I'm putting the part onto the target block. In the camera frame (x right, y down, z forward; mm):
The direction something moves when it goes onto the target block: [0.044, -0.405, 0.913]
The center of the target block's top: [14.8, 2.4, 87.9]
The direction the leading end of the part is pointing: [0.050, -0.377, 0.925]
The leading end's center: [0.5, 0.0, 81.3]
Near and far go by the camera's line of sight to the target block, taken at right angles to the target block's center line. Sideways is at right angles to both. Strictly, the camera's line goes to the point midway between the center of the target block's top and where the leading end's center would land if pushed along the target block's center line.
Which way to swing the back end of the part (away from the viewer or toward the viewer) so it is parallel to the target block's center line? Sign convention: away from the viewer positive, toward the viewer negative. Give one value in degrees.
+2
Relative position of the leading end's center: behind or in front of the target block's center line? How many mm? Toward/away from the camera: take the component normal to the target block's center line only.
6 mm in front
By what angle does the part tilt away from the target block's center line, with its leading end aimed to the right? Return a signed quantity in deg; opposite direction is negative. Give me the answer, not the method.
0
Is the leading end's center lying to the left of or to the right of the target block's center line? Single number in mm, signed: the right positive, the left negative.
-13
